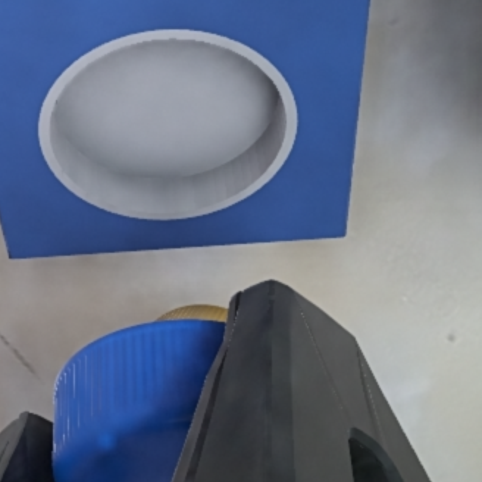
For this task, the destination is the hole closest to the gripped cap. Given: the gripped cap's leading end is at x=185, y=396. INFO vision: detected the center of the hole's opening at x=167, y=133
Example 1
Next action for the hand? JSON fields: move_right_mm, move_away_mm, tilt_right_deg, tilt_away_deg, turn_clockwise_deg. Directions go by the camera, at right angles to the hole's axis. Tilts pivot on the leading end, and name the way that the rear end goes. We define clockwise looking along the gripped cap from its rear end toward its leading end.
{"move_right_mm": 0.2, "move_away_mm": -11.2, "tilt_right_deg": 1, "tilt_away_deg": -1, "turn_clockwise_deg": 0}
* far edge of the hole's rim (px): x=173, y=212
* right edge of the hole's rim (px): x=286, y=124
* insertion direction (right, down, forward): [0.01, -0.69, 0.72]
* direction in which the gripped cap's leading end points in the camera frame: [0.03, -0.70, 0.71]
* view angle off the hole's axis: 43°
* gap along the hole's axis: 31.8 mm
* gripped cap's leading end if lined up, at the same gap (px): x=182, y=337
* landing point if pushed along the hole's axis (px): x=170, y=193
